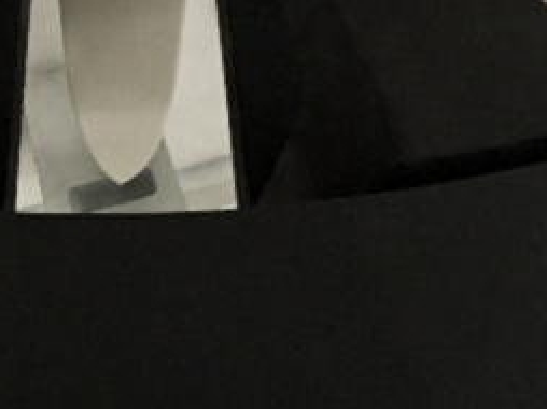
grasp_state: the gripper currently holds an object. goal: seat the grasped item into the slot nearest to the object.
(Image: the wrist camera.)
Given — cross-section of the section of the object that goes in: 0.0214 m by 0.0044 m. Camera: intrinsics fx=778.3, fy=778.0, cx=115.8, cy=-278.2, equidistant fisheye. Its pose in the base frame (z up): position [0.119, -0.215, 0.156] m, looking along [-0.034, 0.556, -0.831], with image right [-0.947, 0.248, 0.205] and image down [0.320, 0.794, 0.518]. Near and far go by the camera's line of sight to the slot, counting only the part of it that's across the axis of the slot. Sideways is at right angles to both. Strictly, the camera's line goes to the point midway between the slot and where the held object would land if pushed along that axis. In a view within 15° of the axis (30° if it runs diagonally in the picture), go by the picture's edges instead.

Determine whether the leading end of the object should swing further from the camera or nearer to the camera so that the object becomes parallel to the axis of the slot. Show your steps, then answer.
Leading end at (120, 179)
50 mm back along its center line: (121, 106)
If it were straight, that would be at (85, 105)
The difference has a component of 14.4 px nearer to the camera
At about 3.47 px/mm, that's 14.4 / 3.47 = 4.1 mm
Its back end leans asin(4.1 / 50) = 5° that way, so its leading end points further from the camera
=> Nearer
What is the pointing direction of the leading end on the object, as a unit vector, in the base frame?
[0.24, 0.97, -0.05]
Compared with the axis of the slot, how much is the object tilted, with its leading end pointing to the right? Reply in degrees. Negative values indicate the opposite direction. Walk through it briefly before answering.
Leading end at (120, 179)
50 mm back along its center line: (121, 106)
If it were straight, that would be at (85, 105)
The difference has a component of 31.8 px to the right
At about 4.08 px/mm, that's 31.8 / 4.08 = 7.8 mm
Its back end leans asin(7.8 / 50) = 9° that way, so its leading end points to the left
=> -9
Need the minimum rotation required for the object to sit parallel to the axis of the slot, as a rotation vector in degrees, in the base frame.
[3, 0, 10]
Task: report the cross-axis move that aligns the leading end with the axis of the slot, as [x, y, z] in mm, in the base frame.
[4.0, -0.3, 0.0]
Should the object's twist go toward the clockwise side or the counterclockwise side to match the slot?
counterclockwise
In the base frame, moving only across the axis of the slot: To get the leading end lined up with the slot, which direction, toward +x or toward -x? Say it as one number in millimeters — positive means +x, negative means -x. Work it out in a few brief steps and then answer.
Move to the right ≈ -4.0 mm, along [-0.98, 0.08, -0.20]
Move further from the camera ≈ 0.8 mm, along [0.20, -0.02, -0.98]
x: -4.0 × -0.98 + 0.8 × 0.2 = 4.1 mm
=> 4.1
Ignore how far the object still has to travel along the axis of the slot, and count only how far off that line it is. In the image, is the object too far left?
No
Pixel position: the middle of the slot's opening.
(112, 191)
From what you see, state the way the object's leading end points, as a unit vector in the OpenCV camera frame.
[0.00, 0.82, 0.57]
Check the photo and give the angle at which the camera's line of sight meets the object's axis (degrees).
21
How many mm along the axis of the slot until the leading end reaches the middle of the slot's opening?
7.8 mm
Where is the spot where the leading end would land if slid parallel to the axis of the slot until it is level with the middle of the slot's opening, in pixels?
(124, 188)
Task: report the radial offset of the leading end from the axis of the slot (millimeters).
4.0
